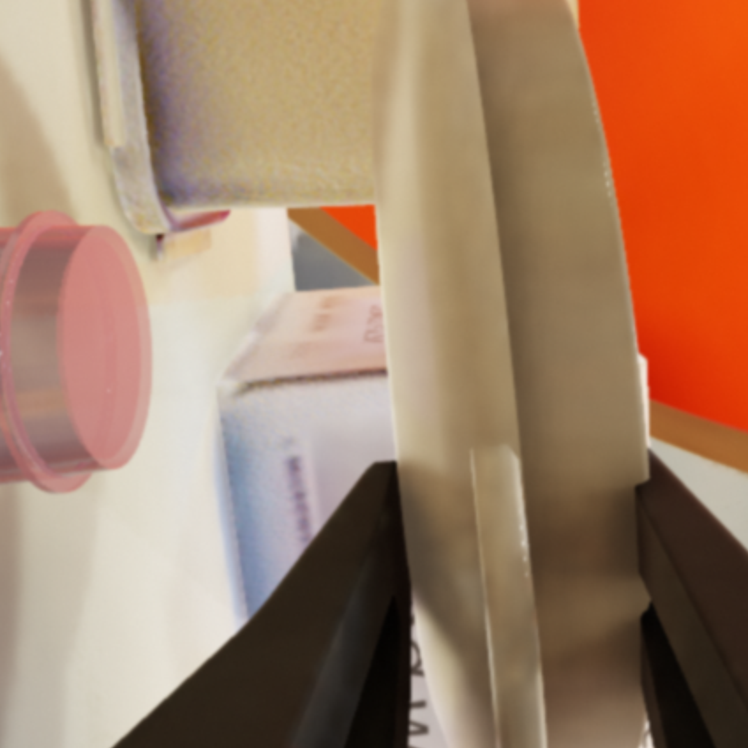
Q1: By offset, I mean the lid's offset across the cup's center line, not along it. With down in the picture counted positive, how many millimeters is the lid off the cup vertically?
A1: 7 mm
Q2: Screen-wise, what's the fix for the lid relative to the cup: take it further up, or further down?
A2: Take it further up on the screen.
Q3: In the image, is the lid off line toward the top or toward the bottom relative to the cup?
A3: Toward the bottom
